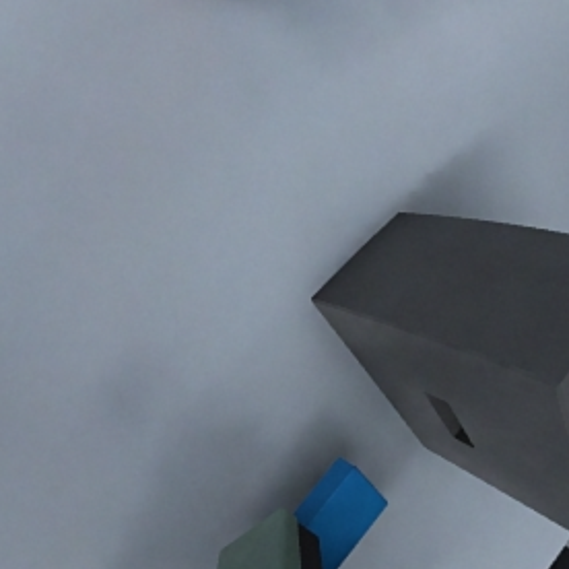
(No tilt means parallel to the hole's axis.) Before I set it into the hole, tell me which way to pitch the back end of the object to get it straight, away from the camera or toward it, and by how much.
Away from the camera by 4°
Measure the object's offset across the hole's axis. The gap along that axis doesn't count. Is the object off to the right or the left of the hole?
It's off to the left.
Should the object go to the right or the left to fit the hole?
It should go to the right.
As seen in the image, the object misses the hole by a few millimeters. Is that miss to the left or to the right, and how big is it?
To the left, 7.7 mm
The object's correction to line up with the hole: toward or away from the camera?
Toward
